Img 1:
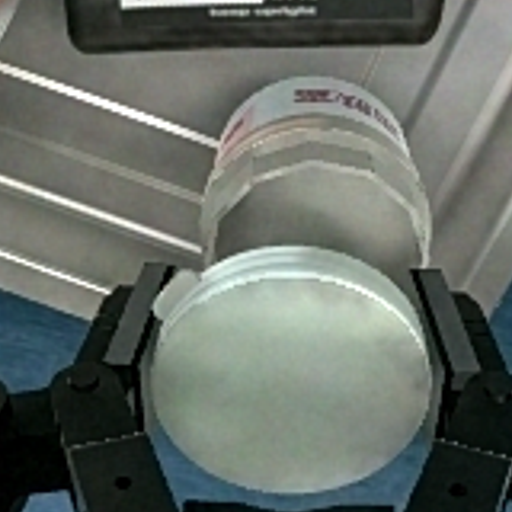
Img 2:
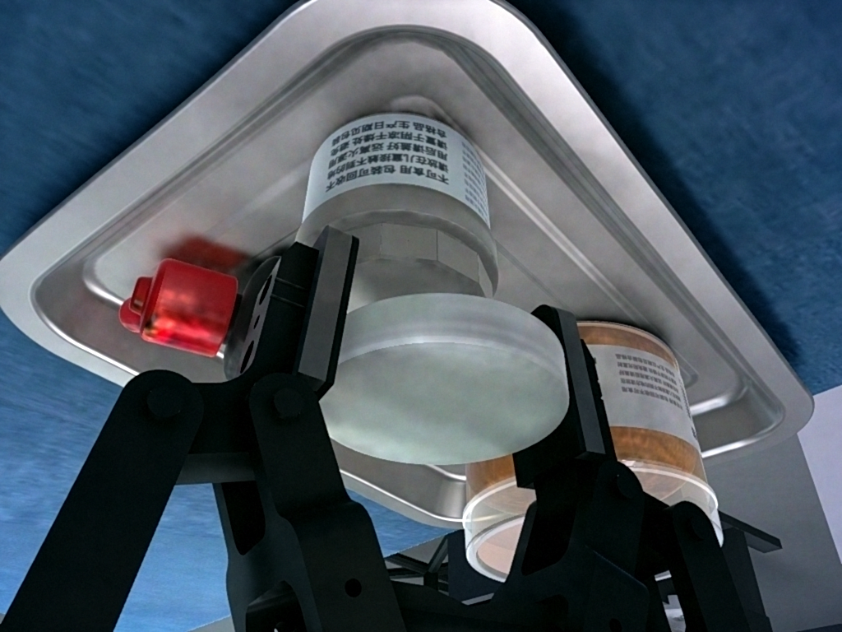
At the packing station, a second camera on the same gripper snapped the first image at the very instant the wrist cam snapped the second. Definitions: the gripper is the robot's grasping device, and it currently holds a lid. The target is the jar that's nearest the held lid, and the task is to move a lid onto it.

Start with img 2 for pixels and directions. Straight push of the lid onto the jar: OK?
No. Shift the lid 10 mm left and 8 mm away from the camera. Then push it straight on.
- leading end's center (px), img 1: [291, 361]
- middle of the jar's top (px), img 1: [316, 262]
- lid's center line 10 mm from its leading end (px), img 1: [290, 393]
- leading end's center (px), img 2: [437, 367]
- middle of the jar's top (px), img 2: [393, 319]
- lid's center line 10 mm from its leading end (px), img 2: [437, 409]
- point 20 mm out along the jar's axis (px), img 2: [391, 394]
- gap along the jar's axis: 18 mm
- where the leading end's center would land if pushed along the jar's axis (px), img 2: [436, 299]
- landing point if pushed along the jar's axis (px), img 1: [291, 308]
